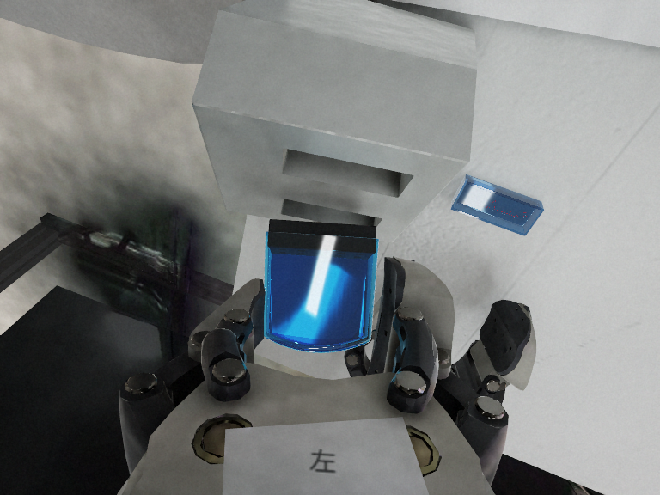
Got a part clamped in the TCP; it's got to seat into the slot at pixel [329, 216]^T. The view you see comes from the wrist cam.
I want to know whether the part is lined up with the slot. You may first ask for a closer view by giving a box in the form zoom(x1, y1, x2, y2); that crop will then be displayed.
zoom(140, 50, 480, 390)
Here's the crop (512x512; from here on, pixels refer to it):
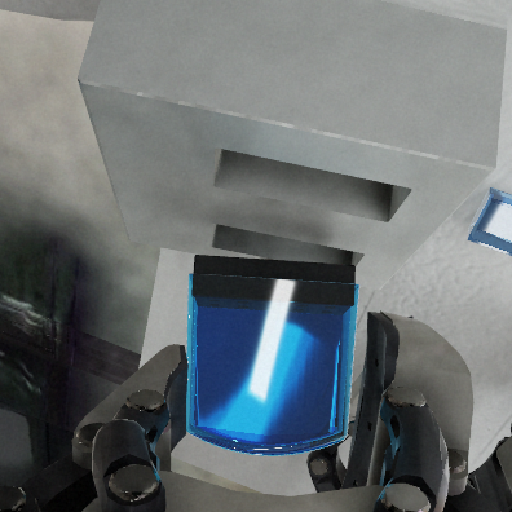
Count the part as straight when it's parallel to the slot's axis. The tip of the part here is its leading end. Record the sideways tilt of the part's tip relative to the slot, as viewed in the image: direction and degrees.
Left, 7°
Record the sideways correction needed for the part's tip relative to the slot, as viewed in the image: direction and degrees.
Right, 7°
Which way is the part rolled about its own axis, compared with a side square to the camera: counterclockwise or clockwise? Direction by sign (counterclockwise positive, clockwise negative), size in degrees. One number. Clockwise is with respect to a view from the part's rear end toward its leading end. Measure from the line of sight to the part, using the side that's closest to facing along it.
-3
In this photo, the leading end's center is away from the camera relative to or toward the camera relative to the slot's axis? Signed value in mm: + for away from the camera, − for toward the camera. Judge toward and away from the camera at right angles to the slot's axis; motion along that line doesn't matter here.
-21.2
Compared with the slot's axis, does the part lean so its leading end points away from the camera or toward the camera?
toward
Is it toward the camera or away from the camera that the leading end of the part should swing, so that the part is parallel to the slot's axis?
away
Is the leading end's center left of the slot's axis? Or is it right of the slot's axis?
left
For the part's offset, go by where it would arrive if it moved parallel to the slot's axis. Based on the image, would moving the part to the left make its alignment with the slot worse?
Yes
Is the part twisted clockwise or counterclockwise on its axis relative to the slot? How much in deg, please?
counterclockwise, 2 degrees
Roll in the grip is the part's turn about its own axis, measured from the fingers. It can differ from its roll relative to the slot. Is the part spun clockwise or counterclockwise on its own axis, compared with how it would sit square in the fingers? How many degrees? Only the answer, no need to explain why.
clockwise, 2 degrees
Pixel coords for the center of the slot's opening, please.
(285, 250)
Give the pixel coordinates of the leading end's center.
(274, 265)
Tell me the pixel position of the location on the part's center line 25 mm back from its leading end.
(269, 347)
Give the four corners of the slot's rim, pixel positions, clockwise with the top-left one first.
(212, 223), (365, 253), (350, 274), (211, 247)
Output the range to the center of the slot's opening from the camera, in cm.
21.9 cm
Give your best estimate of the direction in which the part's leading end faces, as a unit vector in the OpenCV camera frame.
[0.05, -0.98, 0.19]
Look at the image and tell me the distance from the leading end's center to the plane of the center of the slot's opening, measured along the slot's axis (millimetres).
13.2 mm
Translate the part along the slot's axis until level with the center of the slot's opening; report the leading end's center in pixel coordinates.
(281, 225)
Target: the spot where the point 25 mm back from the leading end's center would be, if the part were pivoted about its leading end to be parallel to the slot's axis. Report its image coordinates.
(259, 345)
